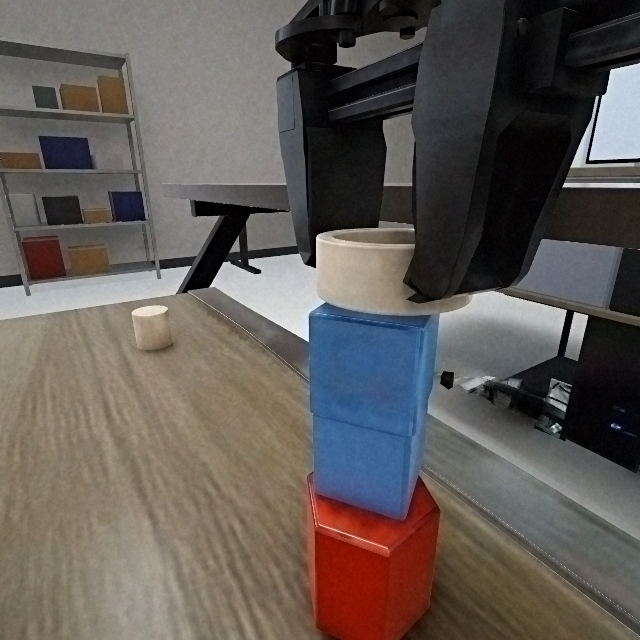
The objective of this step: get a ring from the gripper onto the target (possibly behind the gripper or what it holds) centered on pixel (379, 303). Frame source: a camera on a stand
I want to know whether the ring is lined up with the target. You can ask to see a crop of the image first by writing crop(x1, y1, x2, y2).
crop(210, 210, 450, 450)
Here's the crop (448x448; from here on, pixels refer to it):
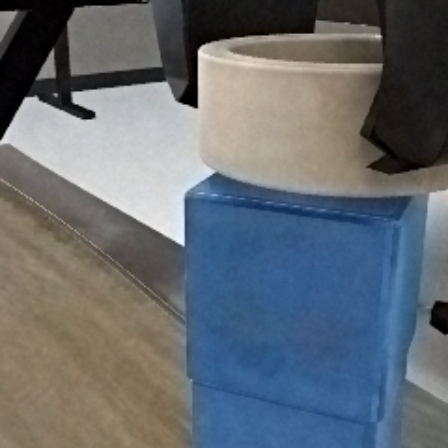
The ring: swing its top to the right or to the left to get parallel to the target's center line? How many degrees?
0°
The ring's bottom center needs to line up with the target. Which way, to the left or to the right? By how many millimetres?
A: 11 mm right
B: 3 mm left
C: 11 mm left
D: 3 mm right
B
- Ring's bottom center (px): (339, 155)
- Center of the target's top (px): (316, 174)
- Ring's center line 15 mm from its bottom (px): (345, 49)
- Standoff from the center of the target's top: 3 mm
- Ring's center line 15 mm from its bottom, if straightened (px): (345, 50)
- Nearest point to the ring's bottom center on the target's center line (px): (316, 154)
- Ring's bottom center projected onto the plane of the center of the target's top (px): (338, 174)
